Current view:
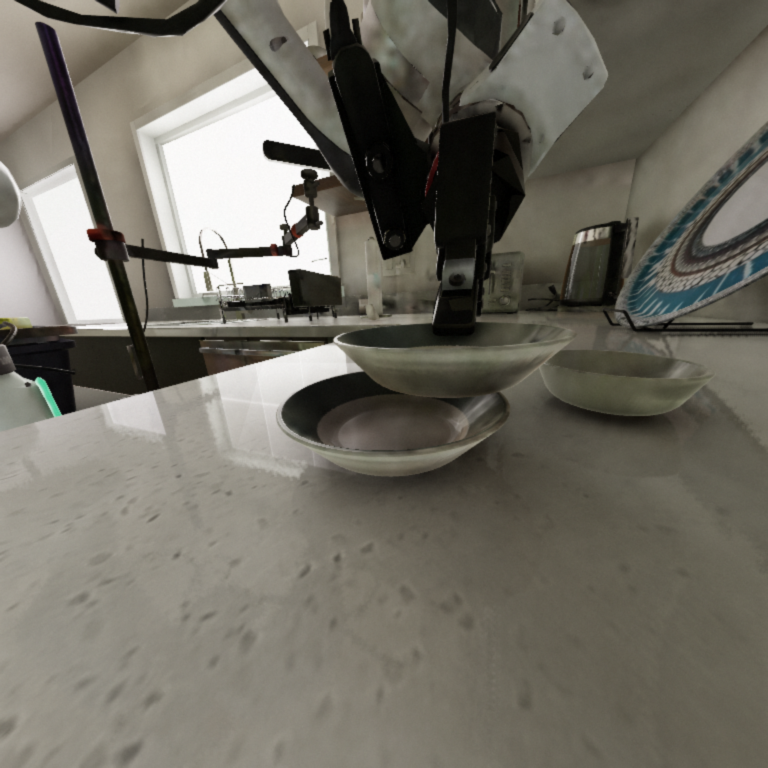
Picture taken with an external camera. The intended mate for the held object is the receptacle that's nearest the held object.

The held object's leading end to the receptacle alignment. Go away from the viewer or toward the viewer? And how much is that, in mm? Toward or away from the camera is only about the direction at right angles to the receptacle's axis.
Toward, 8 mm

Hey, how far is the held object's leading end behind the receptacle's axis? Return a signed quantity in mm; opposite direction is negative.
8

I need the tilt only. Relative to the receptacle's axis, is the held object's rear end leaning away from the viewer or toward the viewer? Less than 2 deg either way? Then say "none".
none

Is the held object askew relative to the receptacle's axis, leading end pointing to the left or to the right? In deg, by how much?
0 deg

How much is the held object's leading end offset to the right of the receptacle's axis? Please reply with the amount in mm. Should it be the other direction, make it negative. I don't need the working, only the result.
22

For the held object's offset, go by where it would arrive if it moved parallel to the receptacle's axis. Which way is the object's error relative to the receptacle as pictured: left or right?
Right

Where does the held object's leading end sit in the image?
(443, 378)

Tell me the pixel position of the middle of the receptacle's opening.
(391, 395)

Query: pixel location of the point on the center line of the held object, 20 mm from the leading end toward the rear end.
(443, 330)

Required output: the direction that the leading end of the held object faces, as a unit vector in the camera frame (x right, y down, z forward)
[0.05, 0.96, 0.29]

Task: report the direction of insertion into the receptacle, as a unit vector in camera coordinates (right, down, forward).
[0.05, 0.96, 0.29]

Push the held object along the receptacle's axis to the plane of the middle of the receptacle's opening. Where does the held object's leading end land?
(442, 388)
